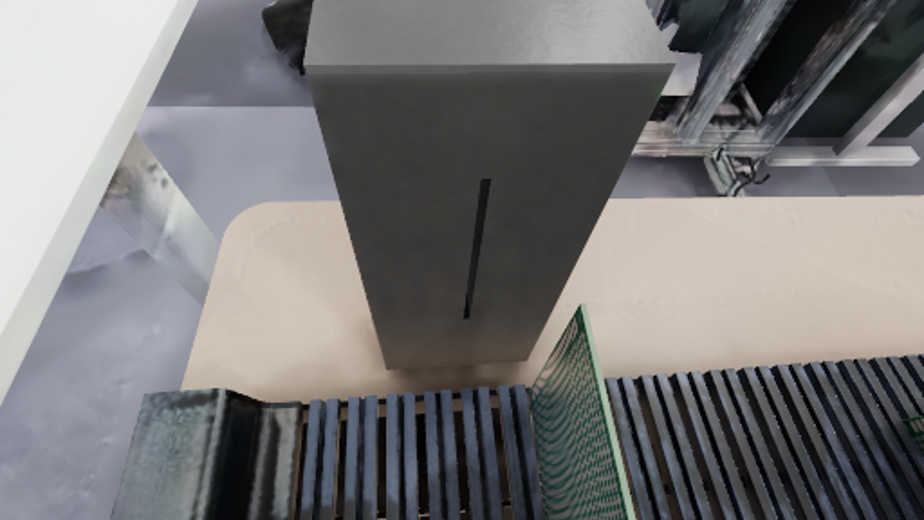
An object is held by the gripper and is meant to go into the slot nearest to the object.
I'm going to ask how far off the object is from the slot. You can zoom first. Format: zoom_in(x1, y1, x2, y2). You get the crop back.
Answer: zoom_in(320, 30, 790, 500)
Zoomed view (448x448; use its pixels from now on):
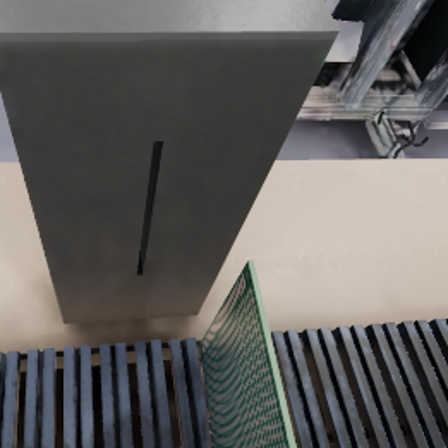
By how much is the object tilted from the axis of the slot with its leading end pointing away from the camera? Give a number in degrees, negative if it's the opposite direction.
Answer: 1
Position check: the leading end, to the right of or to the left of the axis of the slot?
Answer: right
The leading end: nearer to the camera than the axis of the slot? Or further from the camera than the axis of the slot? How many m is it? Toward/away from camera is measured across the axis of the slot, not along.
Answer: 0.0277 m further
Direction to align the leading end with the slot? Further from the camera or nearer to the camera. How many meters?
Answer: 0.0277 m nearer
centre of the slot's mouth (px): x=147, y=223
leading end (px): x=220, y=311
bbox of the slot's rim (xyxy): [136, 141, 163, 275]
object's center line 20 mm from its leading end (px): x=230, y=369
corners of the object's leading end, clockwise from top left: x=247, y=259, x=253, y=259, x=202, y=344, x=199, y=344
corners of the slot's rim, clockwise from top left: x=153, y=141, x=163, y=141, x=142, y=274, x=136, y=275
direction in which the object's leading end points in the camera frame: [-0.06, -0.84, 0.53]
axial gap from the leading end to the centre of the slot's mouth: 0.0236 m
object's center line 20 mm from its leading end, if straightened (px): x=231, y=369
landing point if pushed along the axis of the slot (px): x=209, y=252
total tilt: 1°
